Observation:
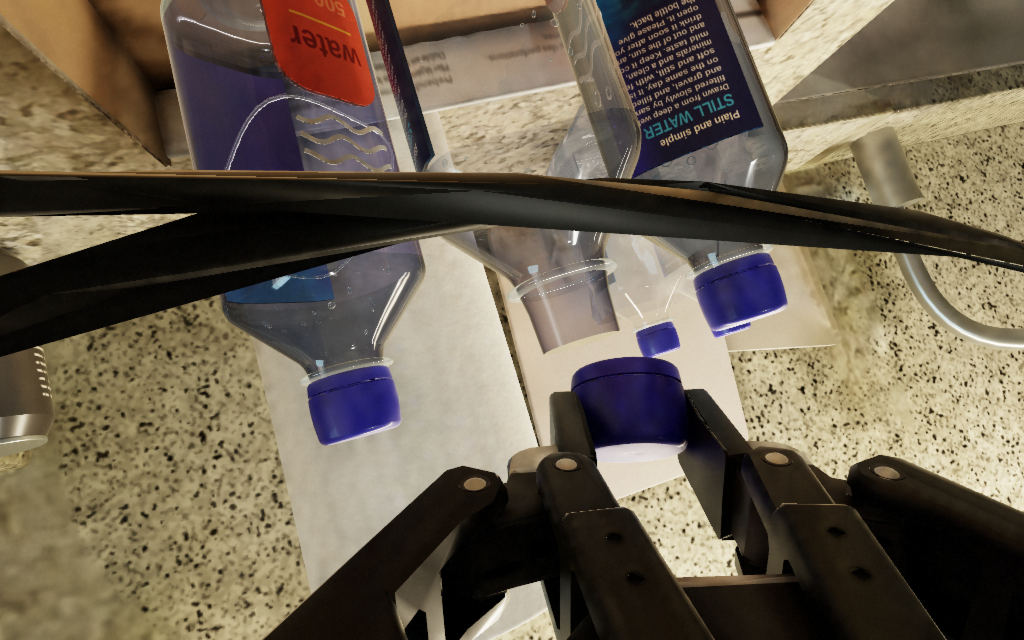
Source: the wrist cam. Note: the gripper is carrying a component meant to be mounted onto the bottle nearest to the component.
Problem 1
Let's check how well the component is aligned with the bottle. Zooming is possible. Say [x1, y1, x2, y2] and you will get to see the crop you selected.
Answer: [500, 270, 710, 480]
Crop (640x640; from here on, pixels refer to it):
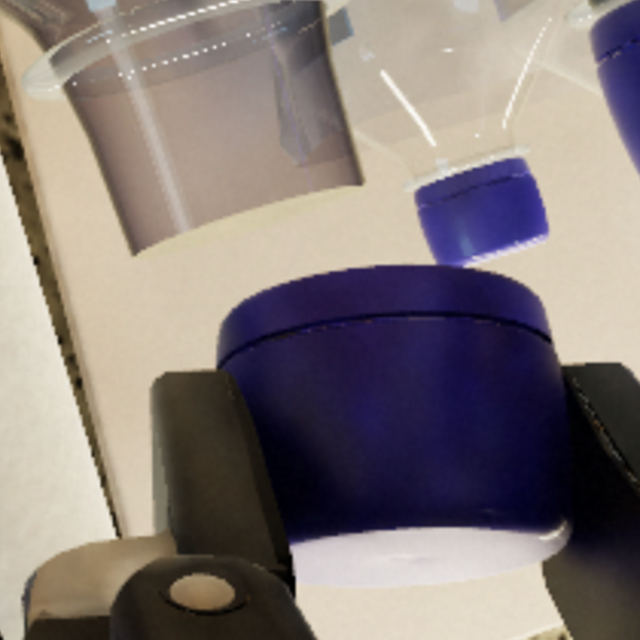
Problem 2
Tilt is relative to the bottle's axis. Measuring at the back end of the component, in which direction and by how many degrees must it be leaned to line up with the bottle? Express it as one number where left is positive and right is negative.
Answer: -12°
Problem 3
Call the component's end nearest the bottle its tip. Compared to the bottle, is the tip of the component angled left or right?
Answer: Right.
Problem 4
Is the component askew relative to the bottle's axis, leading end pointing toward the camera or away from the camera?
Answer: Away
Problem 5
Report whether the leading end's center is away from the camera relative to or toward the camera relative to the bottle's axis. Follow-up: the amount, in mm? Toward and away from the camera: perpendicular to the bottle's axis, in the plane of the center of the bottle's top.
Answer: Unclear from this view: somewhere between 6.0 mm toward and 9.0 mm away. I'd look again from closer, or from another side.
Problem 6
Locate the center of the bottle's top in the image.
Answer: (248, 223)
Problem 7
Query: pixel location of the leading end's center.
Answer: (378, 317)
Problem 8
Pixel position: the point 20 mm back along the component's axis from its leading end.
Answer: (400, 538)
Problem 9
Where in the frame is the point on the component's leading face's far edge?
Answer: (379, 363)
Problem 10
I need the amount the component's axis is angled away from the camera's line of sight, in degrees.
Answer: 72°
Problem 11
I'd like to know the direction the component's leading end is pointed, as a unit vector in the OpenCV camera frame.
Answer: [-0.02, -0.92, 0.40]
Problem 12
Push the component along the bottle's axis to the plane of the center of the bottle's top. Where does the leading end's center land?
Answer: (337, 191)
